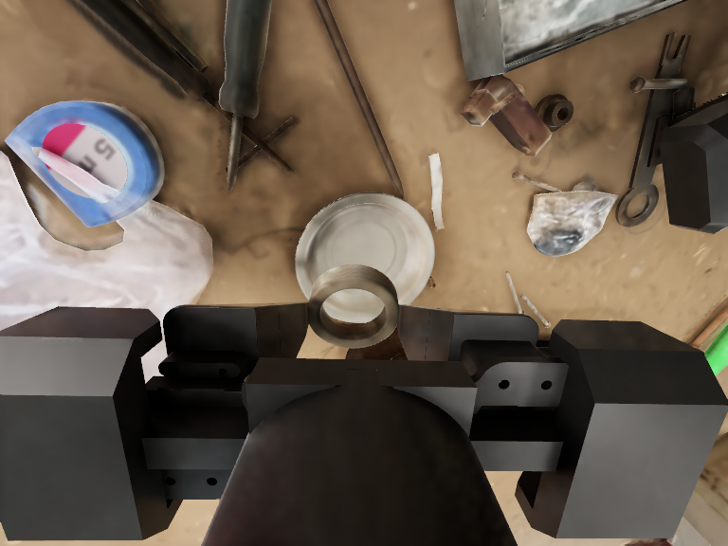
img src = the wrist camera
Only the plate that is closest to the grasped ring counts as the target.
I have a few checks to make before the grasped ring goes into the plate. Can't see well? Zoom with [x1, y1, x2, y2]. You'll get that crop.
[180, 80, 480, 380]
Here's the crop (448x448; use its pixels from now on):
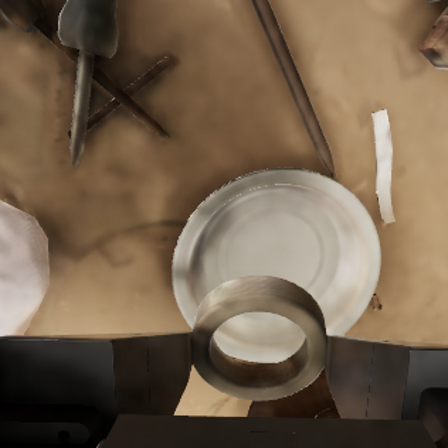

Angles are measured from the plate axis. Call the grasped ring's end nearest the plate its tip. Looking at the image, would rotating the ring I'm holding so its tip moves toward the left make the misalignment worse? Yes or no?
No

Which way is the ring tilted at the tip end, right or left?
Right

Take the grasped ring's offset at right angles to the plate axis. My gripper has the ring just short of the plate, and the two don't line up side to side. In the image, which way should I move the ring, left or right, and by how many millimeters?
Right, 17 mm

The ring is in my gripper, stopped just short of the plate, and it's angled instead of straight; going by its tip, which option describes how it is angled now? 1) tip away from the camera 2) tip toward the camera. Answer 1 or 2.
2

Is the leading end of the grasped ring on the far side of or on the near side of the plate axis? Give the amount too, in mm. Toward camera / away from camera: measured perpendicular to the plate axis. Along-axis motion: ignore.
near side, 10 mm

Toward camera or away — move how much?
10 mm away from the camera.
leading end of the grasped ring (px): [259, 329]
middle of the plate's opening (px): [280, 275]
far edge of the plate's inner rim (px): [308, 350]
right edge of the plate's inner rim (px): [372, 240]
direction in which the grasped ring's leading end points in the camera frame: [-0.02, -0.55, 0.83]
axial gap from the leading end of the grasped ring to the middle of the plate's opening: 56 mm
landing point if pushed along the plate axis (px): [241, 269]
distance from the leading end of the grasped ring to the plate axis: 20 mm
